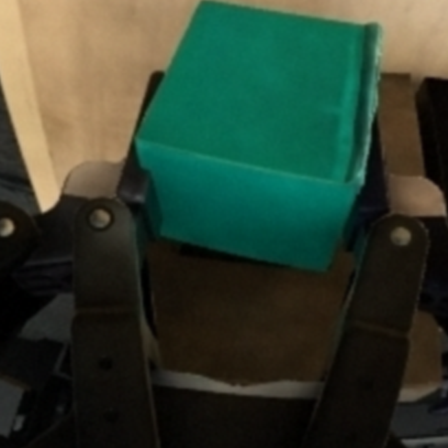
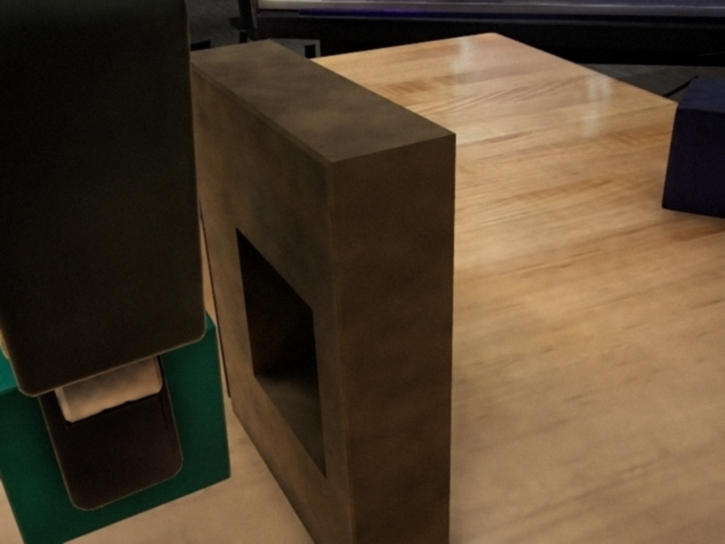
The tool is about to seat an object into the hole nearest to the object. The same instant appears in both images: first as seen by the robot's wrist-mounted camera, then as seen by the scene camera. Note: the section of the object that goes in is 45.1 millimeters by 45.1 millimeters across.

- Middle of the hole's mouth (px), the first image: (259, 195)
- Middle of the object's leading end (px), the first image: (262, 184)
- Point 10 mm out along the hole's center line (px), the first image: (261, 179)
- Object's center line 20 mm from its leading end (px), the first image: (265, 143)
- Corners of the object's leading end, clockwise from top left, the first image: (206, 107), (352, 134), (330, 273), (155, 235)
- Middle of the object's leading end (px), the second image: (190, 345)
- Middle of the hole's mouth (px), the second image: (278, 347)
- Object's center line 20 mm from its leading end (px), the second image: (102, 372)
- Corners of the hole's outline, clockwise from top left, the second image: (233, 224), (312, 309), (326, 480), (254, 376)
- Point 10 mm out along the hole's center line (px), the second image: (239, 360)
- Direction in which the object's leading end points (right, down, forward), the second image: [0.88, -0.26, 0.40]
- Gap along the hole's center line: 20.9 mm
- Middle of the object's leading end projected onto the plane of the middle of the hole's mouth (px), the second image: (275, 319)
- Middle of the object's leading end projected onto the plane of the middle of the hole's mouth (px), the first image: (257, 218)
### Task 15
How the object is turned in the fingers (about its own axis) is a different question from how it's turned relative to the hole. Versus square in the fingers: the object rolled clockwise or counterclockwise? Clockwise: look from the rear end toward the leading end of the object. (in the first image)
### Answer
Clockwise
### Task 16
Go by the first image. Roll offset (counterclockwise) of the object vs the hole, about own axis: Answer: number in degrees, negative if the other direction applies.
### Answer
-8
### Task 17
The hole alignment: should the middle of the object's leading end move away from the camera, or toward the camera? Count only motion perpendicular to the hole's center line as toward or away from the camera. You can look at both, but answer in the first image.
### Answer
Away
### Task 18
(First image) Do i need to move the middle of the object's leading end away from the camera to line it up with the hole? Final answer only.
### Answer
Yes
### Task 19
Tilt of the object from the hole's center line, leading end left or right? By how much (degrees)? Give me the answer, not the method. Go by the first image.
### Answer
1 degree right
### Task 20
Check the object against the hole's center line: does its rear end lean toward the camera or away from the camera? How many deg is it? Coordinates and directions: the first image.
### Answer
0 degrees
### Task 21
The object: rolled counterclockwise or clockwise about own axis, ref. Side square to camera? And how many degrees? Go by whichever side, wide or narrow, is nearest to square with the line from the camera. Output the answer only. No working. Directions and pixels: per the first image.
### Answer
8 degrees clockwise
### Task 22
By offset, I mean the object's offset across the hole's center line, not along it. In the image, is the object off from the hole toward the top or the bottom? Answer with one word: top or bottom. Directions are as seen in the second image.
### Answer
top
